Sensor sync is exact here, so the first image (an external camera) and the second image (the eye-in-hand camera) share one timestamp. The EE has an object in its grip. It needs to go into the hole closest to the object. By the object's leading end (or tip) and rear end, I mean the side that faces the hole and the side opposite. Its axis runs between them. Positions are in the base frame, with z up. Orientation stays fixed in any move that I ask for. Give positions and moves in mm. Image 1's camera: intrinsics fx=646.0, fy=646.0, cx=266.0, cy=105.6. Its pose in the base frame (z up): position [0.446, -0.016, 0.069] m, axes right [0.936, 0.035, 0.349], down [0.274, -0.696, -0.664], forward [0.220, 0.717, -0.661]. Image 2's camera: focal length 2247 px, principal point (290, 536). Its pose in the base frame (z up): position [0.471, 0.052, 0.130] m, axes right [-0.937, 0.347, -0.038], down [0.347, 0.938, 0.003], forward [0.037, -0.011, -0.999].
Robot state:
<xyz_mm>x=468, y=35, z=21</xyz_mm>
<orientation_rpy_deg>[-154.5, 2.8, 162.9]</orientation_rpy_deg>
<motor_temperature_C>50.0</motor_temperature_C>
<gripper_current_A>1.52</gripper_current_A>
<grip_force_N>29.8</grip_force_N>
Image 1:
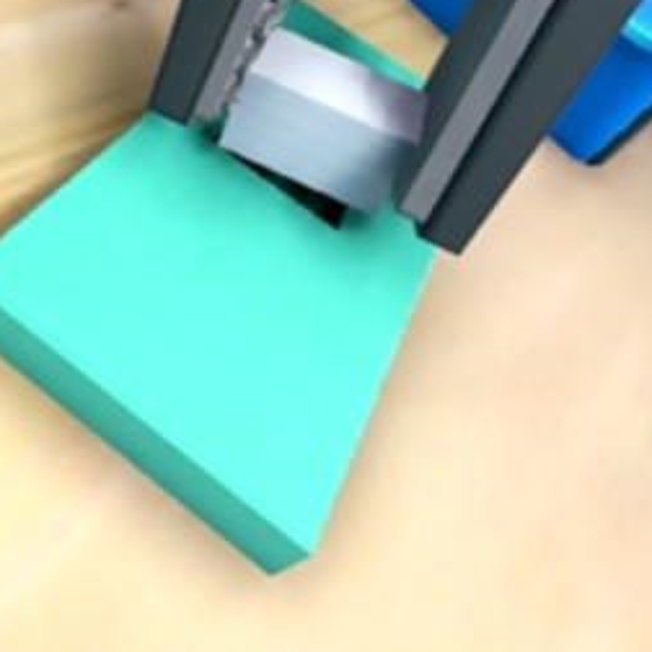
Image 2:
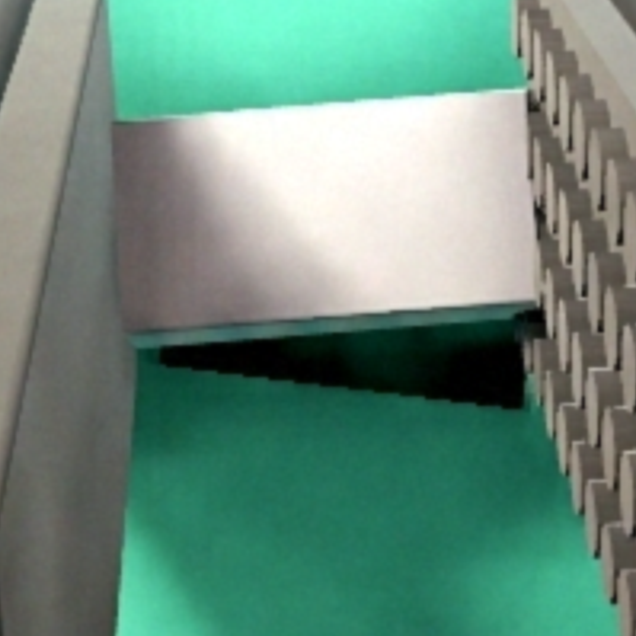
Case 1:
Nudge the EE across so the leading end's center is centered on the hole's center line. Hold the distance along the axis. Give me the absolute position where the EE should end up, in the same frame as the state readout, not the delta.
x=467, y=38, z=21

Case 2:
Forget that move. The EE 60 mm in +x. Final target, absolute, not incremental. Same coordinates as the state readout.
x=528, y=35, z=21
